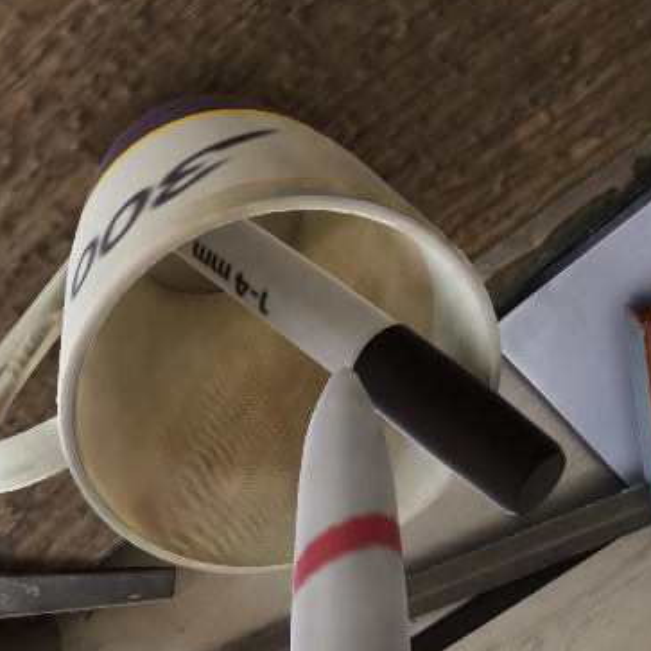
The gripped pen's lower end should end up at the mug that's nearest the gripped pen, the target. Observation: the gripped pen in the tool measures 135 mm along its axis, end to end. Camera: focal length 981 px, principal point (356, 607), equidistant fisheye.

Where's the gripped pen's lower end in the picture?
(344, 369)
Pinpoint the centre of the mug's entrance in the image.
(286, 405)
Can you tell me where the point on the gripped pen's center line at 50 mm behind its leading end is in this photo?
(348, 585)
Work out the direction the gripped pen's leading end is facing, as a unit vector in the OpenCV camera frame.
[-0.02, -0.80, 0.60]
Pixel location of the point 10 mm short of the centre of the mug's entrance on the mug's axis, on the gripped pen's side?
(300, 436)
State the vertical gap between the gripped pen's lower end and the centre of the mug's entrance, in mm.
1.4 mm
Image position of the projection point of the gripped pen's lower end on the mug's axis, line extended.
(288, 409)
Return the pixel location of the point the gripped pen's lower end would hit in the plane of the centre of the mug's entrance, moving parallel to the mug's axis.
(342, 365)
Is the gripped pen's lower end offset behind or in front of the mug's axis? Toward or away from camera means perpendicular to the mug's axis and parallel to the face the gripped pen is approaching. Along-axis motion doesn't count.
in front
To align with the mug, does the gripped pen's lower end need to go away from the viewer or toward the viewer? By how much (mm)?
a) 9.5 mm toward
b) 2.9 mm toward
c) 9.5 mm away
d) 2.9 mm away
d
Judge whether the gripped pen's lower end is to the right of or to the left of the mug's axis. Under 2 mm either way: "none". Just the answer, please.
right
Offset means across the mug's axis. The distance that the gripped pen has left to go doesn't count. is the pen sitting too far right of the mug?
yes
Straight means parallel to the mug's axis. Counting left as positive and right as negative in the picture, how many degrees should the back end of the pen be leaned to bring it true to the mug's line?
-16.6°
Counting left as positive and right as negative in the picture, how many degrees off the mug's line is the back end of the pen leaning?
16.6°
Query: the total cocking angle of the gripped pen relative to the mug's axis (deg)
16.6°
